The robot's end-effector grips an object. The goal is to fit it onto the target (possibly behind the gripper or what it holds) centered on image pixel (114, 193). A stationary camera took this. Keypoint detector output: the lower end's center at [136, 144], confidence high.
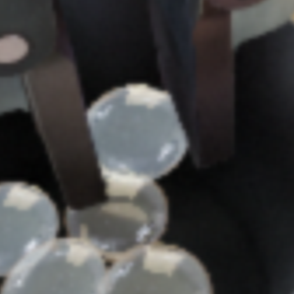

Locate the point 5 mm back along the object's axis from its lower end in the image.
[133, 127]
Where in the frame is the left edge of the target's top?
[82, 197]
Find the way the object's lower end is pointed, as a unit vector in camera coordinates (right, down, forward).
[0.02, 0.70, 0.71]
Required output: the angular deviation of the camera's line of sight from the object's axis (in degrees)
36
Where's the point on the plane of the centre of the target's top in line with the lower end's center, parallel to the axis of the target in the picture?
[140, 185]
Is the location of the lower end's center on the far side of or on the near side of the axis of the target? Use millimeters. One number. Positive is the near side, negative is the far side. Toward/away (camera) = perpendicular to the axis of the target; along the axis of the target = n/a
-1
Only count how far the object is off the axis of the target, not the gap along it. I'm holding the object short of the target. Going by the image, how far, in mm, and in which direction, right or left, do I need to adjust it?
5 mm, left
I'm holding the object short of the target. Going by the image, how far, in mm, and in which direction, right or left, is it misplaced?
5 mm, right
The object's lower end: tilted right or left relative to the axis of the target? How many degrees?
3° right
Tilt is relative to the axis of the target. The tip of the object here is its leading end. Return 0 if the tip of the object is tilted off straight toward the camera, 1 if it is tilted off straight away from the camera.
1
